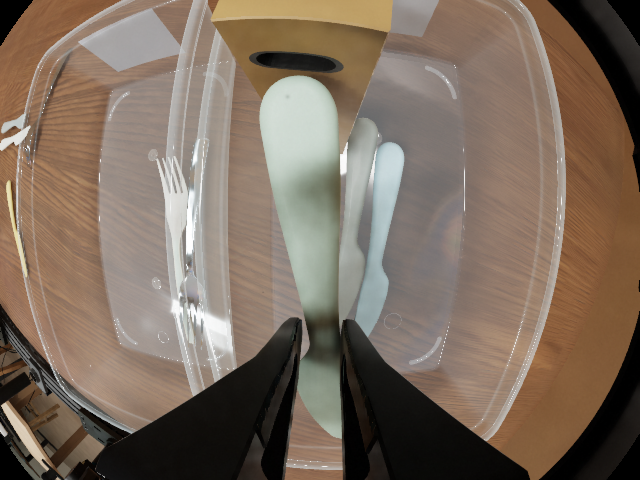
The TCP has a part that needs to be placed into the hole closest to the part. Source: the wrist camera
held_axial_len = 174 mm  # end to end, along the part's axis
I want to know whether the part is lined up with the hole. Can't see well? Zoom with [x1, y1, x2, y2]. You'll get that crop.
[40, 0, 420, 380]
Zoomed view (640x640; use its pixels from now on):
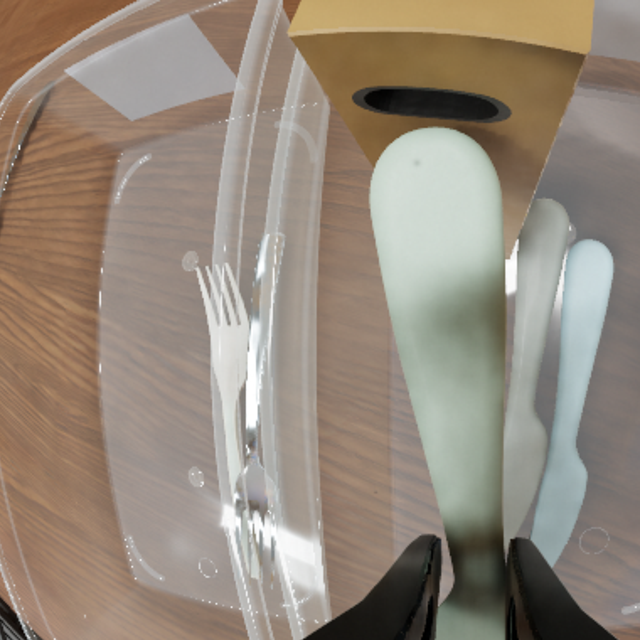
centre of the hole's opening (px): (429, 103)
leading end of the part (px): (425, 129)
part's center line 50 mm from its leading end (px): (459, 405)
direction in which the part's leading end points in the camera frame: [-0.11, -0.94, -0.33]
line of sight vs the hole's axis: 60°
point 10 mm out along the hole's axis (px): (418, 153)
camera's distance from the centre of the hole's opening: 7.9 cm
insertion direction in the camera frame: [0.16, -0.98, -0.14]
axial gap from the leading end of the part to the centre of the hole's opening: 4 mm
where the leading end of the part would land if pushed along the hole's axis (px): (430, 109)
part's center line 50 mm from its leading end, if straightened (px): (375, 417)
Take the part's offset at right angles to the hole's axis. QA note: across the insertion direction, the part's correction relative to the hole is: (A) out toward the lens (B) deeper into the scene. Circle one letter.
A
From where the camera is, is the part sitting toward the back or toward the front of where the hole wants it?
back
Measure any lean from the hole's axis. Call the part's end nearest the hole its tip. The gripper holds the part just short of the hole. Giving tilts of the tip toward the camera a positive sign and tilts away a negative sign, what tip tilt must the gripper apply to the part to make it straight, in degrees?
-8°
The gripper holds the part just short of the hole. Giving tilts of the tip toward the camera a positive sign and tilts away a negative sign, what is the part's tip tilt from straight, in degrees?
+8°
